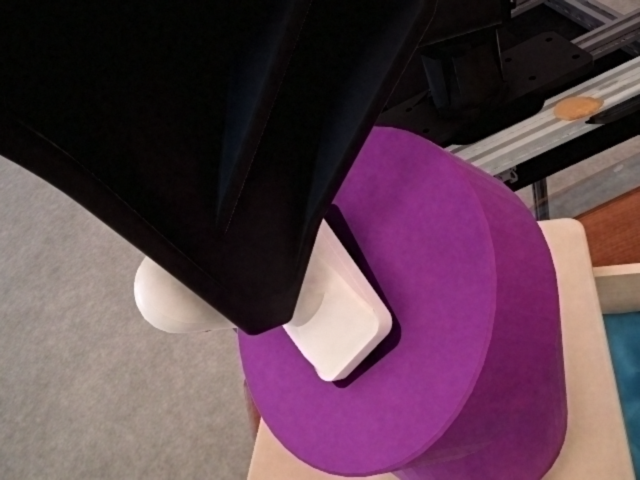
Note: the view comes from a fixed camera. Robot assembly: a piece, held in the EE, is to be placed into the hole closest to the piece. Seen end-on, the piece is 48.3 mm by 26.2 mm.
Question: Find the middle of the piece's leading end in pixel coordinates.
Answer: (323, 284)
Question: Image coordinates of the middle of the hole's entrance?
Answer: (335, 290)
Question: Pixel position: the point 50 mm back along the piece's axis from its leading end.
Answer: (158, 287)
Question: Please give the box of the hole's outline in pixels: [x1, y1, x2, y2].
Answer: [281, 197, 407, 394]
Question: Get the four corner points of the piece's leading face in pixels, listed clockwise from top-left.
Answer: (307, 192), (399, 323), (340, 385), (264, 254)
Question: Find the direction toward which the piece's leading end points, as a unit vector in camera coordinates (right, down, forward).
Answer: [0.70, 0.05, 0.72]
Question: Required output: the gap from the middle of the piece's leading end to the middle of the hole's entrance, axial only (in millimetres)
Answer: 5 mm
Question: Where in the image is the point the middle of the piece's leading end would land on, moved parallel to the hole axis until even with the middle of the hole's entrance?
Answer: (336, 287)
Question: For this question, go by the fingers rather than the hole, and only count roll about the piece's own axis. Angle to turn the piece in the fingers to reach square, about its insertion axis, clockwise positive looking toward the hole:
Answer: -22°
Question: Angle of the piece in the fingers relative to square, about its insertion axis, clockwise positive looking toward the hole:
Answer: +22°
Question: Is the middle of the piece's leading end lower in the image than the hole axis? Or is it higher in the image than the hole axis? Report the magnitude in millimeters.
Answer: higher, 1 mm
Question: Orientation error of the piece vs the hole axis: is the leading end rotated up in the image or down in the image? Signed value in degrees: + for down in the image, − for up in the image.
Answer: -7
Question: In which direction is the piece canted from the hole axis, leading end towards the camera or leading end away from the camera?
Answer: away
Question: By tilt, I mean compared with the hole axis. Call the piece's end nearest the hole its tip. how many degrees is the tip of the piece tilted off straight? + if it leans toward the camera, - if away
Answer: -3°
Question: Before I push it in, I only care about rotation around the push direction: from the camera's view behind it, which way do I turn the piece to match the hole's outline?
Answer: Clockwise
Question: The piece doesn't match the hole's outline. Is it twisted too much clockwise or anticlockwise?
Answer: anticlockwise
